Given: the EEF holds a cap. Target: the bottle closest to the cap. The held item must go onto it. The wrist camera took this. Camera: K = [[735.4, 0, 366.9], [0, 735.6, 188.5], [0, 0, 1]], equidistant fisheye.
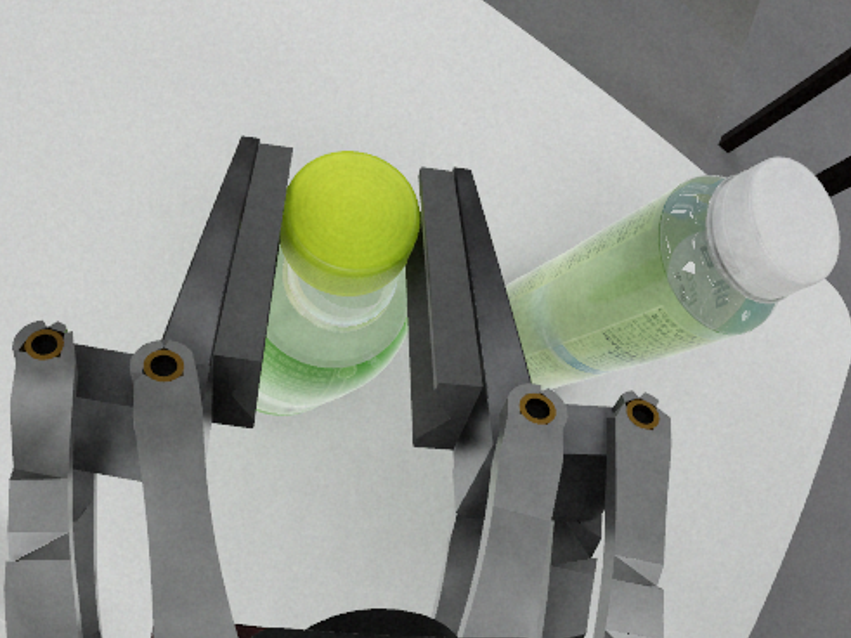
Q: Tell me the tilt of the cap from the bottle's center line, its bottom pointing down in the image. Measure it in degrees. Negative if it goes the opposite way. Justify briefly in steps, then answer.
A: Bottom at (345, 233)
10 mm back along its center line: (351, 214)
If it were straight, that would be at (355, 219)
The difference has a component of 4.5 px up in the image
At about 4.41 px/mm, that's 4.5 / 4.41 = 1.0 mm
Its tail end leans asin(1.0 / 10) = 6° that way, so its bottom points down in the image
Answer: 6
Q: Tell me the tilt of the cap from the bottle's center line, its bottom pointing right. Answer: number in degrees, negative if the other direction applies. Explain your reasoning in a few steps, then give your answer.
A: Bottom at (345, 233)
10 mm back along its center line: (351, 214)
If it were straight, that would be at (355, 219)
The difference has a component of 4.5 px left
At about 4.56 px/mm, that's 4.5 / 4.56 = 1.0 mm
Its tail end leans asin(1.0 / 10) = 6° that way, so its bottom points right
Answer: 6
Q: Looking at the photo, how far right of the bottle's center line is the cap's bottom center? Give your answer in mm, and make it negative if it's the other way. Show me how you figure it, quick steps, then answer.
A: Bottom at (345, 233), bottle at (353, 259)
Gap along the axis ≈ 21.1 mm
Pushed straight on, it lands at (328, 257)
Its miss has a component of 24.9 px left
Scale that way ≈ 3.86 px/mm
Offset = 24.9 / 3.86 = 6.5 mm
Answer: -6.5
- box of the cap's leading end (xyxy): [278, 173, 411, 296]
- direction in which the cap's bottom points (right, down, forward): [-0.14, 0.45, 0.88]
